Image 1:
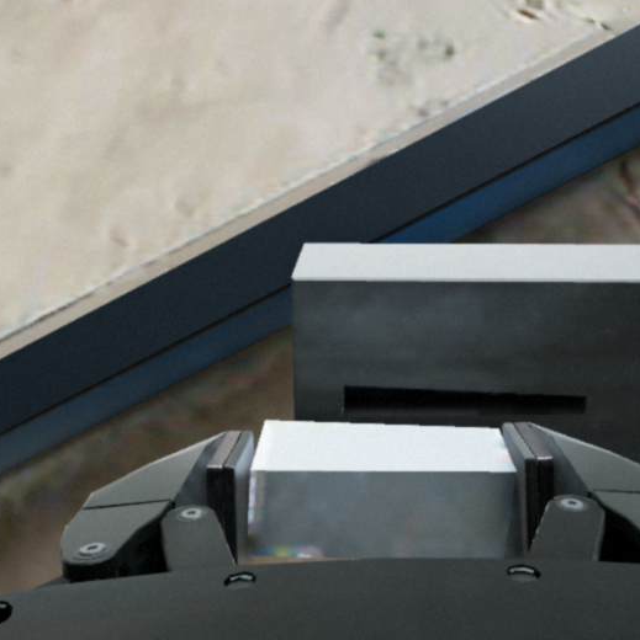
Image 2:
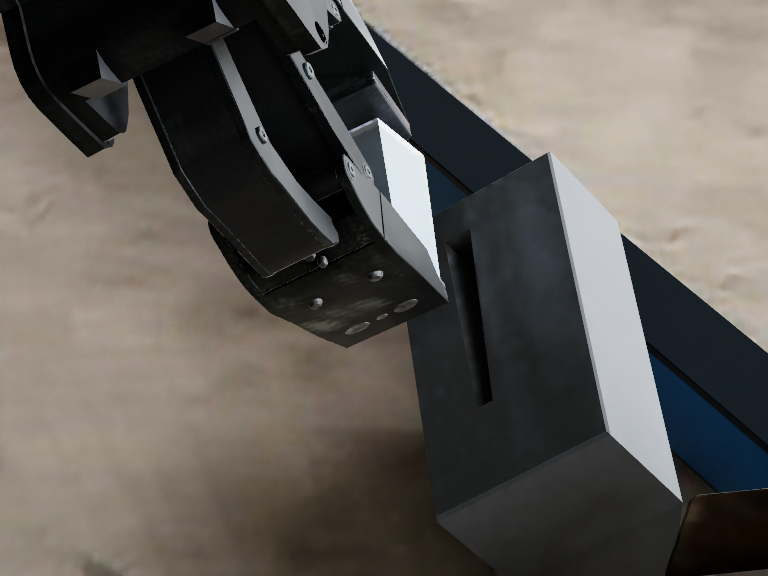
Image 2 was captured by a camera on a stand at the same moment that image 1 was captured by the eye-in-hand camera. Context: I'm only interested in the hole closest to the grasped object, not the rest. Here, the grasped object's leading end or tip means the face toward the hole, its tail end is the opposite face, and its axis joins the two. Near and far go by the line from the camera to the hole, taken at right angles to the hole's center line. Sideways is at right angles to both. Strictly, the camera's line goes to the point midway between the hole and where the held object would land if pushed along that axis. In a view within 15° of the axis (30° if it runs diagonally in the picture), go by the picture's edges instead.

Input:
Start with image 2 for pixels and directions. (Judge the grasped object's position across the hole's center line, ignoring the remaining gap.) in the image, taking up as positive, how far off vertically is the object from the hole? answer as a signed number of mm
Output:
+9 mm
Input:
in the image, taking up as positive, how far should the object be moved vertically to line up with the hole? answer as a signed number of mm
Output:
-9 mm
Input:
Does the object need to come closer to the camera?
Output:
Yes.
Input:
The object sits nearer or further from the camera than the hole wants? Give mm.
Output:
Further, 16 mm.
